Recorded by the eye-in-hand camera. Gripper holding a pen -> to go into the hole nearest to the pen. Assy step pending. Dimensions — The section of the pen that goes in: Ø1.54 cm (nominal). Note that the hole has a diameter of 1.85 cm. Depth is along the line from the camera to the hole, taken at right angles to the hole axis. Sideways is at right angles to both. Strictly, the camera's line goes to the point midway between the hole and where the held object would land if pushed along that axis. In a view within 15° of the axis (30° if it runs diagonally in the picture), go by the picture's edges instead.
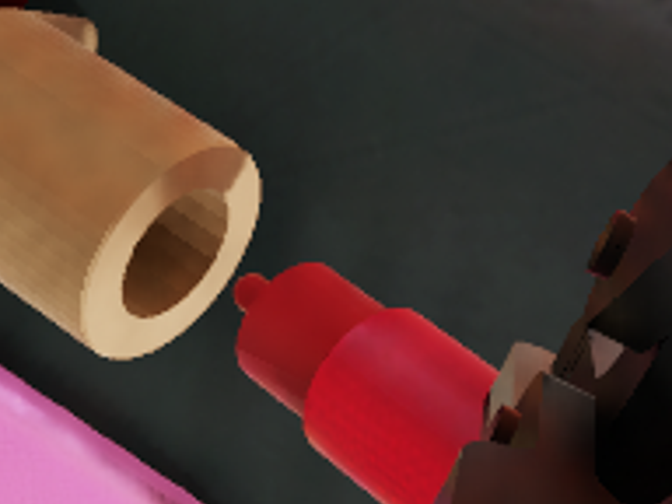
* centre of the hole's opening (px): (176, 253)
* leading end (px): (240, 284)
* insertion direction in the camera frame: [-0.79, -0.48, 0.38]
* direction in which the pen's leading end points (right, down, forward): [-0.70, -0.45, 0.55]
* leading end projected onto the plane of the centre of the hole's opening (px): (169, 235)
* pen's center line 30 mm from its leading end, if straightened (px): (439, 420)
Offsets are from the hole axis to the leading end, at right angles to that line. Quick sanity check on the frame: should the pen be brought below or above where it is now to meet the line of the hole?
Below
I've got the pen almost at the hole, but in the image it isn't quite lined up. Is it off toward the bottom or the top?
top
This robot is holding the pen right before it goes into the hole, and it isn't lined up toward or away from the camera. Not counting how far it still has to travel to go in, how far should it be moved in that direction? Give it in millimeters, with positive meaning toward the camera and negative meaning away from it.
-4.0 mm
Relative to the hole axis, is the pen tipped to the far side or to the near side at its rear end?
near side
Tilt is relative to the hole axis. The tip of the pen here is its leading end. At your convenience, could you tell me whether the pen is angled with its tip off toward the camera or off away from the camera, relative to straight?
Away
